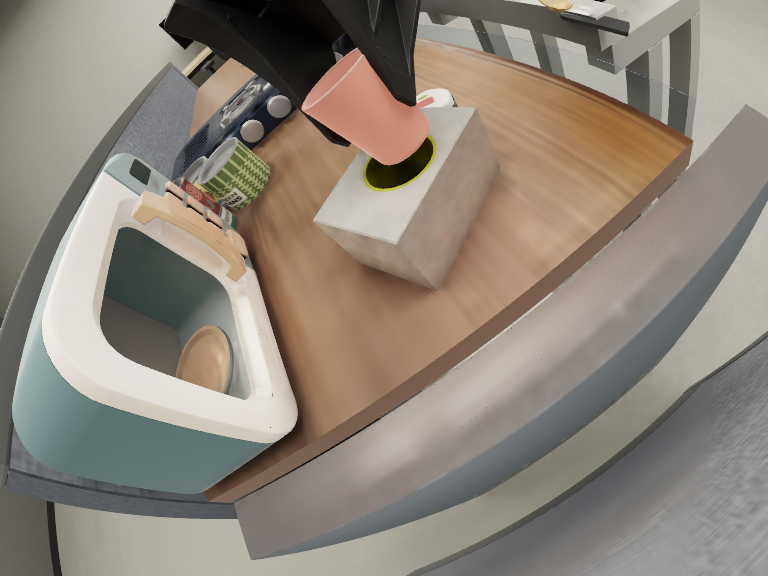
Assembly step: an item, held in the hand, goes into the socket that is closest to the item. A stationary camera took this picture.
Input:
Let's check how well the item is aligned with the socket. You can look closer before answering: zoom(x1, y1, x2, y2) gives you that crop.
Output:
zoom(260, 20, 490, 250)
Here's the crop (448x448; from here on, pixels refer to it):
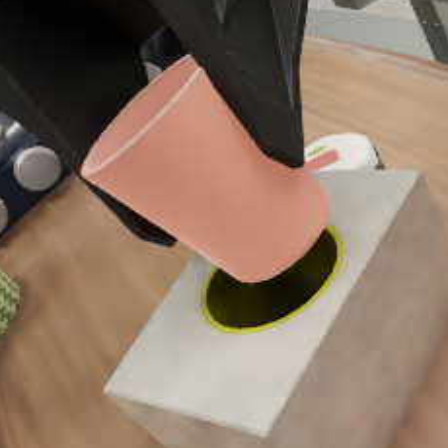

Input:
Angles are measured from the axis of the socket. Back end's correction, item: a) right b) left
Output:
a

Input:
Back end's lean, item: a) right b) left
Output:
b

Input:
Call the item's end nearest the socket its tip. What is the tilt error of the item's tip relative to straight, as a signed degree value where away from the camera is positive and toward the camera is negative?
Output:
-8.6°

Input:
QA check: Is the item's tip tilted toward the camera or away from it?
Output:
The tip is tilted 8.6° toward the camera.
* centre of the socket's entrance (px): (269, 271)
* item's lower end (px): (284, 238)
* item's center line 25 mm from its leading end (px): (220, 176)
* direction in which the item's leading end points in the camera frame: [0.66, 0.43, 0.61]
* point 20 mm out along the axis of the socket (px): (233, 221)
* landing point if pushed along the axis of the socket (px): (295, 255)
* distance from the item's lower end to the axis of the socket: 9 mm
